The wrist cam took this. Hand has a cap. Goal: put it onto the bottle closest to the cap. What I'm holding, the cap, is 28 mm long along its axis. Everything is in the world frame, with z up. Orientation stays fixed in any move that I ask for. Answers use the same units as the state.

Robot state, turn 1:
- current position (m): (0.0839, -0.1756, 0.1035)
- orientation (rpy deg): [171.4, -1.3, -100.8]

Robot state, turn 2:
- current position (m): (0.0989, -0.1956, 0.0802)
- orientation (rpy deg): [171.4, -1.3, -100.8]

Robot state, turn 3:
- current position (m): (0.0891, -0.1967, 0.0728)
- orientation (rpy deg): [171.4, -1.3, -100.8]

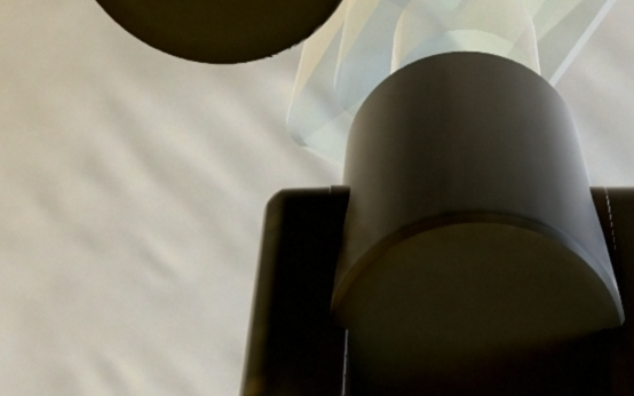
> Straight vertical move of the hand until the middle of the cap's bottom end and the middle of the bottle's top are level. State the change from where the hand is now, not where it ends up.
(0.0000, 0.0000, -0.0014)

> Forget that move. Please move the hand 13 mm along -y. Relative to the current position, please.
(0.0000, -0.0130, 0.0000)
